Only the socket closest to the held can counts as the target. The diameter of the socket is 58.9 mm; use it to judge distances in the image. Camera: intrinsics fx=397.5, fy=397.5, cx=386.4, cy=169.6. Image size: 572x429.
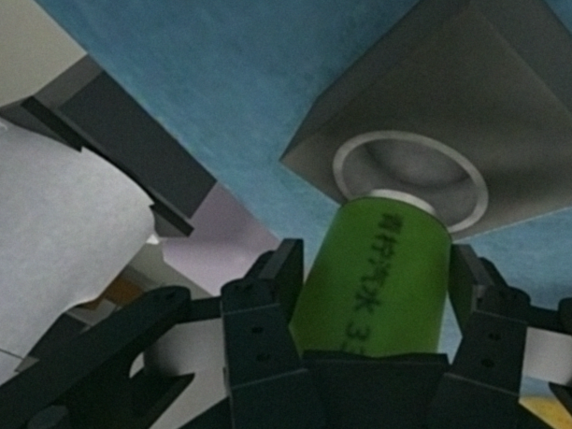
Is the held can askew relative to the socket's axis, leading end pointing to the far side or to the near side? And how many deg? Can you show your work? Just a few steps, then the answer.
If it were straight, the held can would be seen about 59° from end-on
It's seen about 55° from end-on
Its tail end leans 59 - 55 = 4° to the near side, so its leading end points to the far side
Answer: 4 deg to the far side
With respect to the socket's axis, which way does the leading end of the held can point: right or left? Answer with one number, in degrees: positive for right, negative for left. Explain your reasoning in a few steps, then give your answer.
Leading end at [395, 225]
50 mm back along its center line: [364, 332]
If it were straight, that would be at [360, 334]
The difference has a component of 2.5 px right
At about 2.68 px/mm, that's 2.5 / 2.68 = 0.9 mm
Its tail end leans asin(0.9 / 50) = 1° that way, so its leading end points left
Answer: -1
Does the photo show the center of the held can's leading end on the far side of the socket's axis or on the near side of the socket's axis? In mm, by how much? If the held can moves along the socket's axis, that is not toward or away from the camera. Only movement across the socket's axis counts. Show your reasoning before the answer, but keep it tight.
Leading end at [395, 225], socket at [407, 189]
Gap along the axis ≈ 6.5 mm
Pushed straight in, it lands at [398, 214]
Its miss has a component of 26.6 px to the far side
Scale that way ≈ 1.27 px/mm
Offset = 26.6 / 1.27 = 20.9 mm
Answer: 20.9 mm to the far side
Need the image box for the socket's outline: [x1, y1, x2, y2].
[341, 138, 477, 229]
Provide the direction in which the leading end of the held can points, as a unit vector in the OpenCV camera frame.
[0.24, -0.69, 0.68]
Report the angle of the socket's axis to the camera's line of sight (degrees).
54
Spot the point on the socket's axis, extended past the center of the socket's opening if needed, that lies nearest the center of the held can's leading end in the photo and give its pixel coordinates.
[403, 201]
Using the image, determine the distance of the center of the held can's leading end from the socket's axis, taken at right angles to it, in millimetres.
21.0
